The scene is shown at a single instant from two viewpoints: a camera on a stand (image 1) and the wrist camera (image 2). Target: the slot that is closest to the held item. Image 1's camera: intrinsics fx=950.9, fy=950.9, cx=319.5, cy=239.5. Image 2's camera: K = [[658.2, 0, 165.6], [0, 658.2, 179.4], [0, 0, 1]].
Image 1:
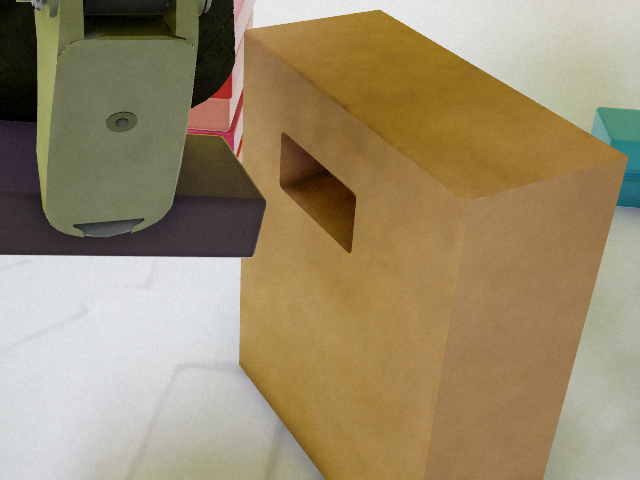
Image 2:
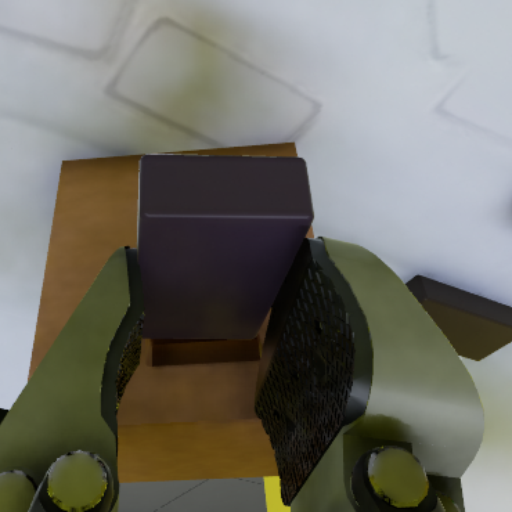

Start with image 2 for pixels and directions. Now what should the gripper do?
Tilt the held item's back end 8° left and 12° farther from the camera, pivoting on its leading end. Move the held item 1.1 mm right and 3.8 mm farther from the camera. Then guide it straight in.
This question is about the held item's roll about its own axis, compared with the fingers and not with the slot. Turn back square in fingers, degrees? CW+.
+2°
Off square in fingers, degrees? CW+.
-2°
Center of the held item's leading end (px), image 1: (239, 194)
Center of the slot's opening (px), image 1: (315, 190)
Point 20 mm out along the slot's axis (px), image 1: (228, 211)
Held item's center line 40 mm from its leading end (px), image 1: (31, 185)
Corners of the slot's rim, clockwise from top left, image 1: (281, 129), (356, 195), (351, 255), (279, 186)
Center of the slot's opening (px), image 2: (202, 339)
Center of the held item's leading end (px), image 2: (194, 315)
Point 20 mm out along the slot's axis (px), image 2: (196, 296)
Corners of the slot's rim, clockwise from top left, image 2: (146, 320), (257, 313), (263, 360), (145, 366)
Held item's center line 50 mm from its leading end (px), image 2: (219, 212)
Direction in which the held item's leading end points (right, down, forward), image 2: [-0.05, 0.54, 0.84]
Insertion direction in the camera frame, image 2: [0.11, 0.70, 0.71]
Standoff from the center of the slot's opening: 18.0 mm
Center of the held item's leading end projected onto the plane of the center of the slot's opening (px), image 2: (200, 352)
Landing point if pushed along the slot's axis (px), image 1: (318, 176)
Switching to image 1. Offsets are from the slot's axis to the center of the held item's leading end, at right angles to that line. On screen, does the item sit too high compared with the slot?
Yes
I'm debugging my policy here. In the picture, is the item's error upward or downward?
Upward
